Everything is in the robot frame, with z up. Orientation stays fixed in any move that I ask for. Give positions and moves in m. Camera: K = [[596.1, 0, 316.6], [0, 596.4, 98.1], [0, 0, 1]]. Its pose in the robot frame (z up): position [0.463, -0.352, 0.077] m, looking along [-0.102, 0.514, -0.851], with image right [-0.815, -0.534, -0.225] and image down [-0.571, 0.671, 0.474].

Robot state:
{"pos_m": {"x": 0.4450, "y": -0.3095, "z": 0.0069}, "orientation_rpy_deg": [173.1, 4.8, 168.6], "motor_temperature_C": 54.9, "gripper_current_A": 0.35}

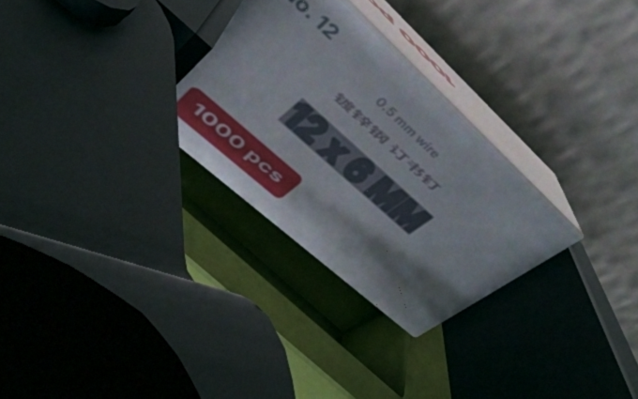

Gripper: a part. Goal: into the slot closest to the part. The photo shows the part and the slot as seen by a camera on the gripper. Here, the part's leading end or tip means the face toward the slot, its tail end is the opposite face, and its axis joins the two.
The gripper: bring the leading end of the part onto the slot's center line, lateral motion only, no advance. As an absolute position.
{"x": 0.4437, "y": -0.3092, "z": 0.0082}
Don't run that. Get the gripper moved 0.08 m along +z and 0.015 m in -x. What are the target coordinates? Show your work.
Now at {"x": 0.4450, "y": -0.3095, "z": 0.0069}
Move by {"x": -0.0150, "y": 0.0000, "z": 0.0800}
x: 0.4450 - 0.0150 = 0.4300
y: -0.3095 + 0.0000 = -0.3095
z: 0.0069 + 0.0800 = 0.0869
So: {"x": 0.4300, "y": -0.3095, "z": 0.0869}
